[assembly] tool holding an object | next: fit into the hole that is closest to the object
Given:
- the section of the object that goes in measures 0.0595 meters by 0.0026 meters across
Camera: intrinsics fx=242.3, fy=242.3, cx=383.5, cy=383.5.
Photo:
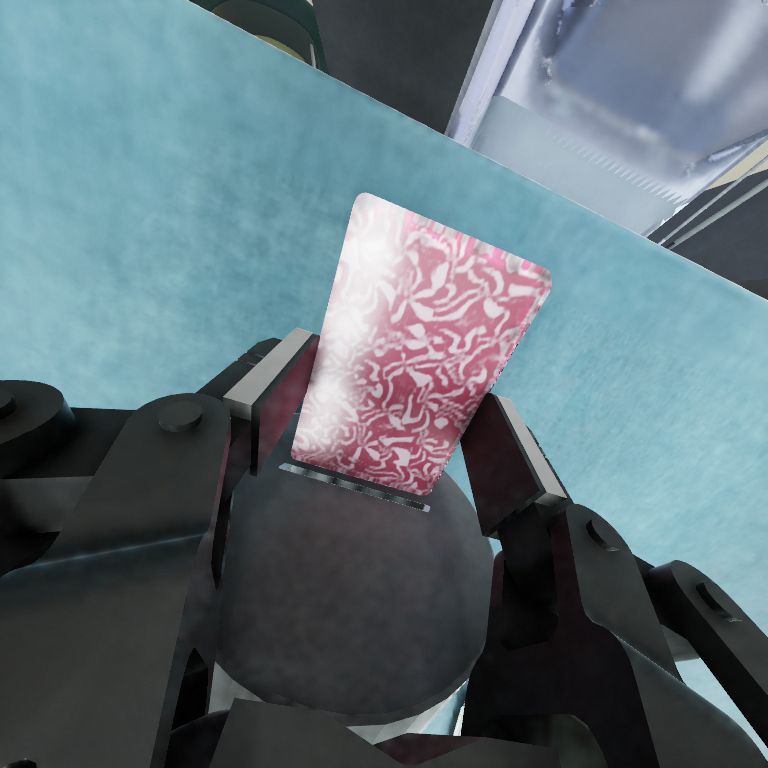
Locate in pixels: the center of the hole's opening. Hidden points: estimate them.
(358, 488)

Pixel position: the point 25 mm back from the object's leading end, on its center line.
(382, 429)

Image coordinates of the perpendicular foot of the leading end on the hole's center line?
(362, 478)

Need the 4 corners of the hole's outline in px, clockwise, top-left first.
(287, 463), (424, 504), (426, 511), (284, 469)

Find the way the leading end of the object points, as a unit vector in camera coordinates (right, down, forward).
[-0.35, 0.87, 0.36]

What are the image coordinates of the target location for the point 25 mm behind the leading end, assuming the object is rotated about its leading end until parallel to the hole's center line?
(383, 427)

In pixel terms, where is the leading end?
(361, 478)

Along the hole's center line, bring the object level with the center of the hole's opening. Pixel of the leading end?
(357, 488)

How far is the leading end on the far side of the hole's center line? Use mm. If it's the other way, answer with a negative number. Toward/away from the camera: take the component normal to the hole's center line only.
-0.1

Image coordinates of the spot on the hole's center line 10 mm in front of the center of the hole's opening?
(366, 469)

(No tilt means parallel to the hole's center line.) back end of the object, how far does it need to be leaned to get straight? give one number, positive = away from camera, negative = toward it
+4°

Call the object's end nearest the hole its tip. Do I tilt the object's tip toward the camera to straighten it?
Yes.

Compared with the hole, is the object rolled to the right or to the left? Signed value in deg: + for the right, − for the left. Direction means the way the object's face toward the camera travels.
0
